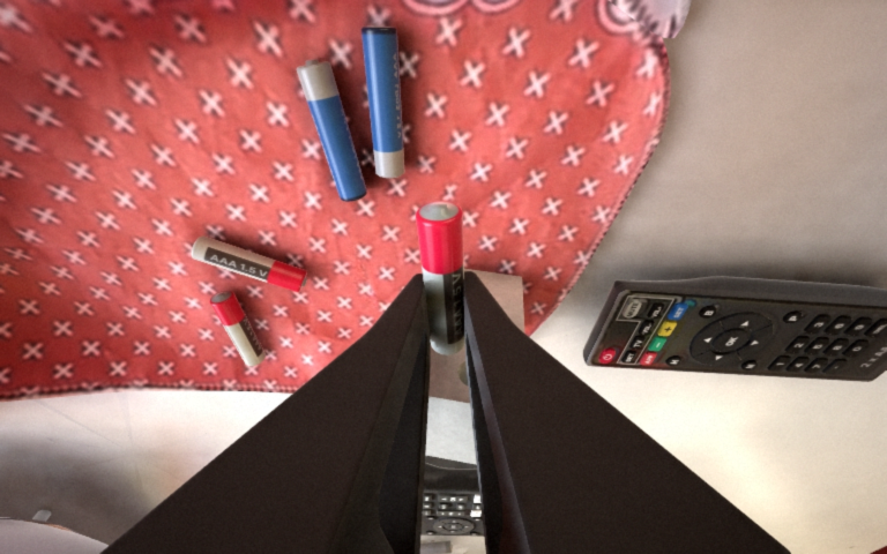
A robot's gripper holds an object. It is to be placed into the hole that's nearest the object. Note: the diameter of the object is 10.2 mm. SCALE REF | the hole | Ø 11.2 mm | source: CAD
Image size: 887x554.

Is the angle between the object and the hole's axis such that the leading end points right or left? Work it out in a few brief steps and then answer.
Leading end at [448, 342]
30 mm back along its center line: [442, 259]
If it were straight, that would be at [457, 257]
The difference has a component of 14.4 px left
At about 4.13 px/mm, that's 14.4 / 4.13 = 3.5 mm
Its back end leans asin(3.5 / 30) = 7° that way, so its leading end points right
=> Right

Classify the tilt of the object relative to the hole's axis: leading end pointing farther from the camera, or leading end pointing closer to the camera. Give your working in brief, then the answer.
Leading end at [448, 342]
30 mm back along its center line: [442, 259]
If it were straight, that would be at [457, 257]
The difference has a component of 4.2 px closer to the camera
At about 2.3 px/mm, that's 4.2 / 2.3 = 1.8 mm
Its back end leans asin(1.8 / 30) = 3° that way, so its leading end points farther from the camera
=> Farther

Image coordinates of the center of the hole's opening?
[475, 373]

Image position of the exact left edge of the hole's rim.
[457, 370]

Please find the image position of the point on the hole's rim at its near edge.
[474, 388]

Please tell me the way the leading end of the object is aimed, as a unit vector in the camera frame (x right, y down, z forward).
[0.05, 0.78, 0.63]

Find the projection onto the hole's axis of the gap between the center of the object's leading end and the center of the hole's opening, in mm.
12.1

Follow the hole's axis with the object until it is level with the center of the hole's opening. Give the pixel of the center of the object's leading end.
[445, 368]

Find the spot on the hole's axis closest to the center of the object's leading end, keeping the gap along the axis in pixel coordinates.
[480, 347]
